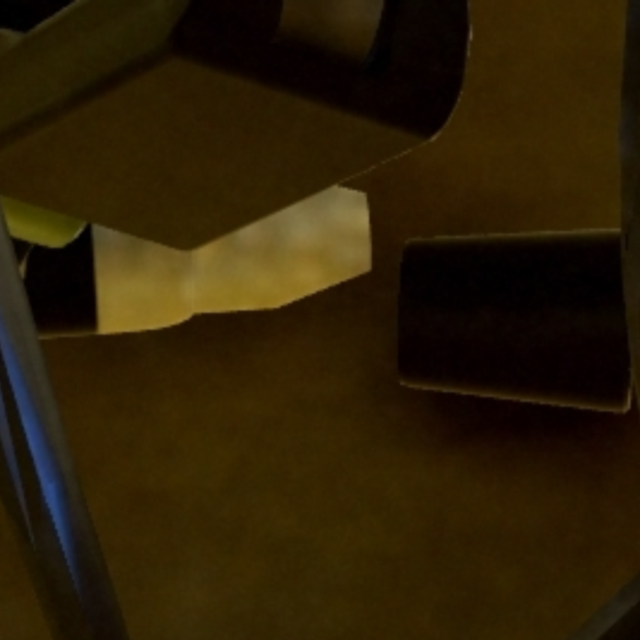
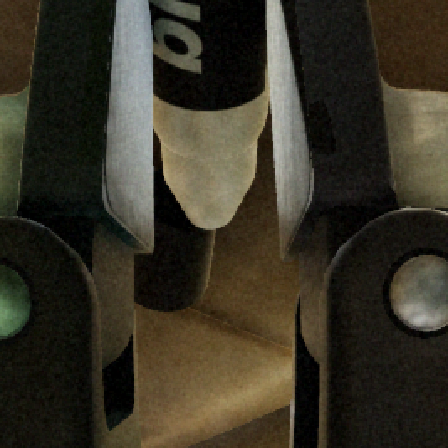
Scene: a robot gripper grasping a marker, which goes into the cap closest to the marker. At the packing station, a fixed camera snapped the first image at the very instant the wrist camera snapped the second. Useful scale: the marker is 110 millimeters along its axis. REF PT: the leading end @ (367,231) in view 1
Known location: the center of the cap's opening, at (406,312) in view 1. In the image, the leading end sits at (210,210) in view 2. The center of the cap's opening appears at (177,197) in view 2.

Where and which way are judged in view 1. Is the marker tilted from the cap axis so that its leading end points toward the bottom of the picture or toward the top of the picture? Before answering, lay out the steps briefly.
Leading end at (367,231)
30 mm back along its center line: (78,251)
If it were straight, that would be at (79,221)
The difference has a component of 30.6 px toward the bottom of the picture
At about 9.69 px/mm, that's 30.6 / 9.69 = 3.2 mm
Its rear end leans asin(3.2 / 30) = 6° that way, so its leading end points toward the top of the picture
Final answer: Up
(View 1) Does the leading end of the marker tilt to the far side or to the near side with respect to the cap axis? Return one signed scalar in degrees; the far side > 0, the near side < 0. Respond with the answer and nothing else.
+8
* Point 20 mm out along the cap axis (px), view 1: (214,304)
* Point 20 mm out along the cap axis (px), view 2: (193,110)
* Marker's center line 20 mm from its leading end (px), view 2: (208,119)
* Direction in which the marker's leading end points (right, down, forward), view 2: [0.03, 0.71, 0.70]
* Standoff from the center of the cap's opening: 4.3 mm
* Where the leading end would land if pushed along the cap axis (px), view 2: (205,227)
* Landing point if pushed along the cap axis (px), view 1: (408,233)
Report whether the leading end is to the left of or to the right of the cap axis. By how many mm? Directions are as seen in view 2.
6.0 mm right
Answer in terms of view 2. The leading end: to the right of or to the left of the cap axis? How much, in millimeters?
6.0 mm right
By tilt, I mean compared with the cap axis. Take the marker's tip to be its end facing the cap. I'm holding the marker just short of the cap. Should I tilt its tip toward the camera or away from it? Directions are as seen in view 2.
Toward the camera.
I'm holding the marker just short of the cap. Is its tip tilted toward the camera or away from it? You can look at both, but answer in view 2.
Away from the camera.
